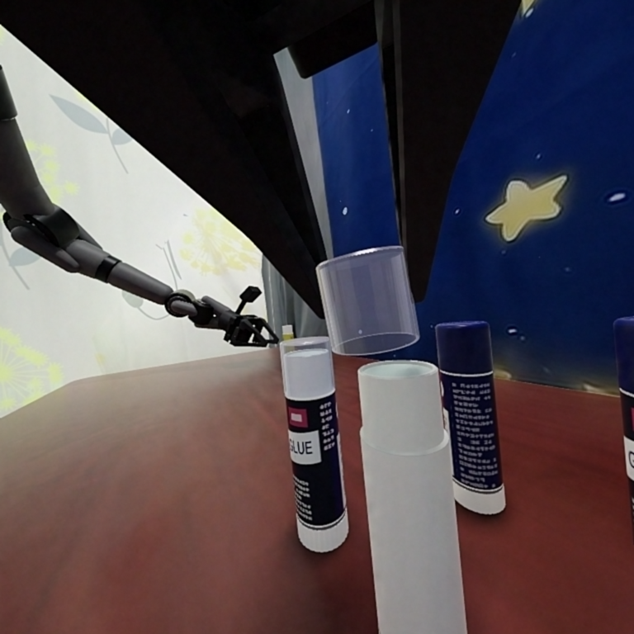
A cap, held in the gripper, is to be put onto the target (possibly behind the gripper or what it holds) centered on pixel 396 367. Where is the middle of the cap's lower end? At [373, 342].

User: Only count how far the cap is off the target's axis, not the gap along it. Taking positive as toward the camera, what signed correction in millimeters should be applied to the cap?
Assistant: -2.6 mm
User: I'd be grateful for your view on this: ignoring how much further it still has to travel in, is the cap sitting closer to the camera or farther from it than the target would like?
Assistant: closer
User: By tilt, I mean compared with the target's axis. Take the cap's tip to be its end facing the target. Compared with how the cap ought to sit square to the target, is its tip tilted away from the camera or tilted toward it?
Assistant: Away from the camera
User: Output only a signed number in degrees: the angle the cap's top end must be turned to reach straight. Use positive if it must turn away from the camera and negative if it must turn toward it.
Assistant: 5.3
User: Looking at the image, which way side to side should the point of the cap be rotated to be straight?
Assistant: Left
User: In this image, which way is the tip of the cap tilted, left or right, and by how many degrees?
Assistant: Right, 4.4 degrees
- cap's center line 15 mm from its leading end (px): [364, 291]
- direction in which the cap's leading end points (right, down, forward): [0.19, 0.98, 0.08]
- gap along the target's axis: 8.2 mm
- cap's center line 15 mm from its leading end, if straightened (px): [369, 291]
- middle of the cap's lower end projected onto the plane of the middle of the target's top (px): [376, 370]
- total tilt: 6.9 deg
